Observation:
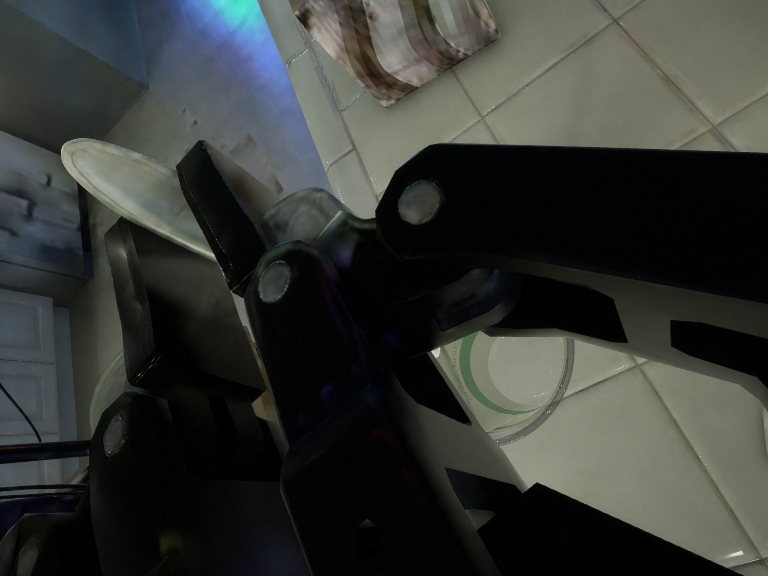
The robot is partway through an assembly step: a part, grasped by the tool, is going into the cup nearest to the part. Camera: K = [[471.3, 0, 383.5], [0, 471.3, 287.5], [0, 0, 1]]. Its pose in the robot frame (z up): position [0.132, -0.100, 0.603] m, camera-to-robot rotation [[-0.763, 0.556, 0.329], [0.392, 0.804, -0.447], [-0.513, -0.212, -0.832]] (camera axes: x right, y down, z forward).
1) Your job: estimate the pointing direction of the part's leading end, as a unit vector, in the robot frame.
[0.12, 0.06, -0.99]
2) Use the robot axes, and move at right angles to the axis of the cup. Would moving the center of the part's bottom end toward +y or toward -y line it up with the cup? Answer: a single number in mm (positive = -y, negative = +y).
5.8
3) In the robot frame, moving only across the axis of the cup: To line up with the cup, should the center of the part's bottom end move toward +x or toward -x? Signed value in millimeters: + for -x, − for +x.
7.0
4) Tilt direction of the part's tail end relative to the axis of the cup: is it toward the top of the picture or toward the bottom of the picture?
up
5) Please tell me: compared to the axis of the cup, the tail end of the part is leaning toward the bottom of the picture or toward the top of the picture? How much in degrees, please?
up, 7.3°
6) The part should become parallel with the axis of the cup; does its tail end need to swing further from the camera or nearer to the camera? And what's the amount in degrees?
further, 2.5°
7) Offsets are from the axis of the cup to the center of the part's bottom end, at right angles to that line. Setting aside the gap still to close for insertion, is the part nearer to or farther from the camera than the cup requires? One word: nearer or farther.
farther
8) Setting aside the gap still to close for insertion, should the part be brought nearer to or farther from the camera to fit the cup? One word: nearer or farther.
nearer
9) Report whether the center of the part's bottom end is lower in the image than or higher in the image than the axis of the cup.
lower
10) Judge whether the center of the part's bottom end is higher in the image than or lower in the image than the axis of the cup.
lower
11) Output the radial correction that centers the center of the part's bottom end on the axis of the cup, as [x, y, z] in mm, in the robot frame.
[-7.0, -5.8, 0.0]
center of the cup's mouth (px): [471, 346]
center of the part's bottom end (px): [435, 357]
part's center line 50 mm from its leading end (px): [383, 328]
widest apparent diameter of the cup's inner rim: 183 px
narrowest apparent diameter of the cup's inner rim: 173 px
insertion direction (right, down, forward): [0.51, 0.21, 0.83]
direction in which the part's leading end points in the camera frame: [0.44, 0.33, 0.84]
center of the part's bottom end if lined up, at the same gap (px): [442, 337]
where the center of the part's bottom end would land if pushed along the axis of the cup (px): [464, 364]
